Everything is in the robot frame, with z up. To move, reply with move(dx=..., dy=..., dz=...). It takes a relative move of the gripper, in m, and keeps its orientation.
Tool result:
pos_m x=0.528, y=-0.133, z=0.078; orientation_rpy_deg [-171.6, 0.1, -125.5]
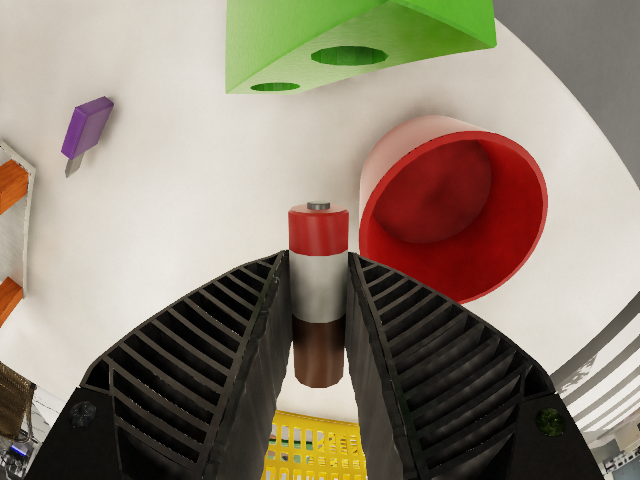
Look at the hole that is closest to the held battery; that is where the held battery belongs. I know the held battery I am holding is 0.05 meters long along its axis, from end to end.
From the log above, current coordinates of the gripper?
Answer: x=0.528, y=-0.133, z=0.078
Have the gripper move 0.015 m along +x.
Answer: move(dx=0.015, dy=0.000, dz=0.000)
